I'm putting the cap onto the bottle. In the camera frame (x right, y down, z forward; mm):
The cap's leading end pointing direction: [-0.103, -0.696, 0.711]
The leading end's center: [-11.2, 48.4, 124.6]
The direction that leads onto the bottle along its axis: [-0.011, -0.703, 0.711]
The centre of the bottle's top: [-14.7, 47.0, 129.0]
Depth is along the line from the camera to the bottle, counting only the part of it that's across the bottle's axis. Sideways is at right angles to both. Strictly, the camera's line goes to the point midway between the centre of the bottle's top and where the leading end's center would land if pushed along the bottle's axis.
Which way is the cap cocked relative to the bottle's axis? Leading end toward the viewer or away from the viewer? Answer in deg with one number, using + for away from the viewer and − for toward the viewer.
1

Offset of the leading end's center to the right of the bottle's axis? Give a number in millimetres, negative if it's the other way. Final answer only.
3.2

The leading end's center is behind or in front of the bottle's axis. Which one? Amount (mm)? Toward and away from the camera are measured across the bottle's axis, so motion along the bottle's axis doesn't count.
in front, 2.5 mm

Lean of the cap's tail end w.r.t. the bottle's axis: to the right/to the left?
right
